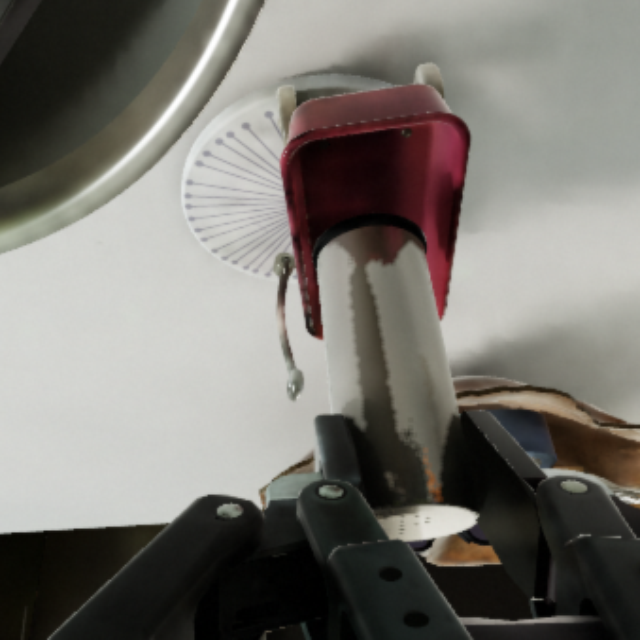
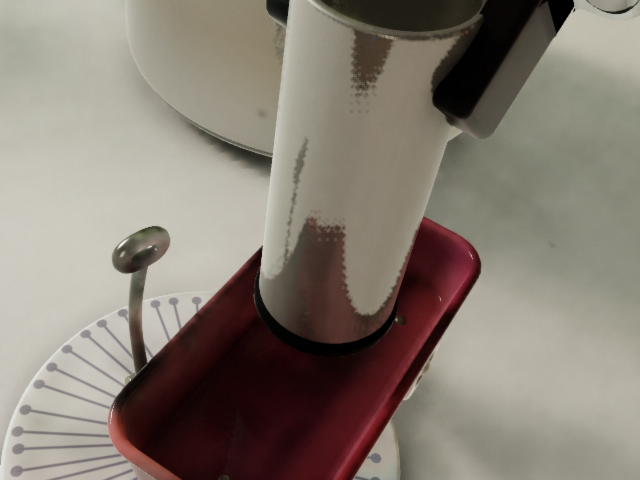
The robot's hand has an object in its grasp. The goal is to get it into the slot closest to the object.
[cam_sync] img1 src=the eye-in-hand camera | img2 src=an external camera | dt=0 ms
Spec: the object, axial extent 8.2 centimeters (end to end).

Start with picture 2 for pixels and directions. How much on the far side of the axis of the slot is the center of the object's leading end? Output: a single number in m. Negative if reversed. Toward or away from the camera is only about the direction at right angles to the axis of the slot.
0.0061
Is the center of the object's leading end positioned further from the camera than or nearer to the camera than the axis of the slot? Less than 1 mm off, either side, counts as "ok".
further
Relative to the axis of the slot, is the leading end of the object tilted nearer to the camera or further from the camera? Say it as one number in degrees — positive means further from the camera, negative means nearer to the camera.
1.1
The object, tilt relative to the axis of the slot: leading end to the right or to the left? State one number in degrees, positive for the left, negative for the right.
-1.0
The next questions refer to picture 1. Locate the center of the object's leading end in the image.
(368, 249)
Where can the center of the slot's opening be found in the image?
(375, 251)
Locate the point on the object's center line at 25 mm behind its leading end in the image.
(379, 318)
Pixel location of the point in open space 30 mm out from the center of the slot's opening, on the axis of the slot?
(389, 332)
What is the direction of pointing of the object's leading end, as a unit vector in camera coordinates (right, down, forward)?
[-0.02, -0.83, 0.56]
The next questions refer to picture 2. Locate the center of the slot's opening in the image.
(319, 326)
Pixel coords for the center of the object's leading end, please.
(325, 297)
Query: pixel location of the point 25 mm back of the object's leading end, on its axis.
(340, 225)
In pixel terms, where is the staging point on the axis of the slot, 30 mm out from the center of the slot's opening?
(340, 239)
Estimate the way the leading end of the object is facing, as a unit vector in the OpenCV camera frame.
[-0.13, 0.67, 0.73]
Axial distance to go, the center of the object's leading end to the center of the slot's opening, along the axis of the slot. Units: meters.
0.0033 m
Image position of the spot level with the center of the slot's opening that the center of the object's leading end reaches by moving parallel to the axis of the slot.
(323, 306)
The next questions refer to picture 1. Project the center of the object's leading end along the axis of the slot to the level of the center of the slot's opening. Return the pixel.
(367, 240)
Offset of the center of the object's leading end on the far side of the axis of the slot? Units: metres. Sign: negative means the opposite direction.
-0.0058
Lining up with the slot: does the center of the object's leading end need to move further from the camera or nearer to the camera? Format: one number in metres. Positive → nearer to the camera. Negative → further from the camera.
-0.0058
